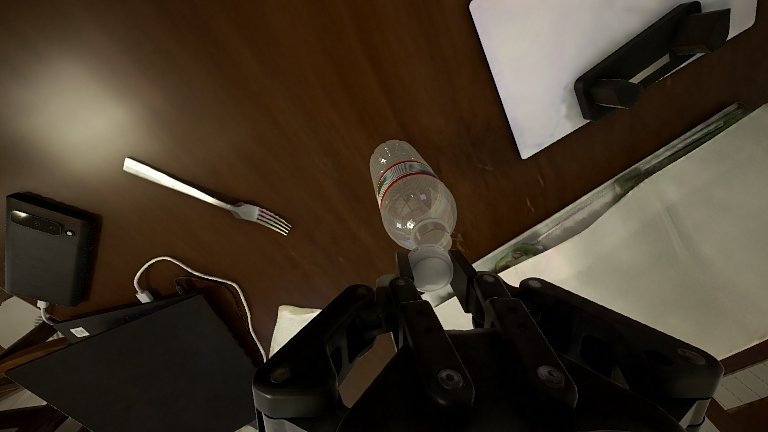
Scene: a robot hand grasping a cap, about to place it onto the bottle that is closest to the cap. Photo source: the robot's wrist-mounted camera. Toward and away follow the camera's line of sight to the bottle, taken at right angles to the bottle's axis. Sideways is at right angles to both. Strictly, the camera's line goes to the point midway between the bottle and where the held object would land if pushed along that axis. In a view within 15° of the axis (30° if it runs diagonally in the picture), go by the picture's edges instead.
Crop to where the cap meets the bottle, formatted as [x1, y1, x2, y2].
[380, 220, 480, 320]
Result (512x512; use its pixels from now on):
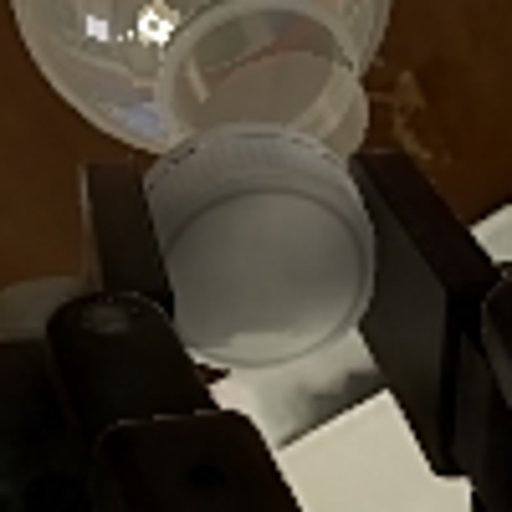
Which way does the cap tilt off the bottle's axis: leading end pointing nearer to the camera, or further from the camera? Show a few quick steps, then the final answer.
If it were straight, the cap would be seen about 42° from end-on
It's seen about 33° from end-on
Its back end leans 42 - 33 = 9° nearer to the camera, so its leading end points further from the camera
Answer: further
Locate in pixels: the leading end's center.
[243, 225]
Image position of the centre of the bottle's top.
[280, 129]
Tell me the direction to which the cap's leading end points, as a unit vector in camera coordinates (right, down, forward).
[-0.03, -0.36, 0.93]
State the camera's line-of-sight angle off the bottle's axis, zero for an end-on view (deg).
39°
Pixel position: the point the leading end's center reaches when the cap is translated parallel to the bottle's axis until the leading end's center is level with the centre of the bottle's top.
[206, 137]
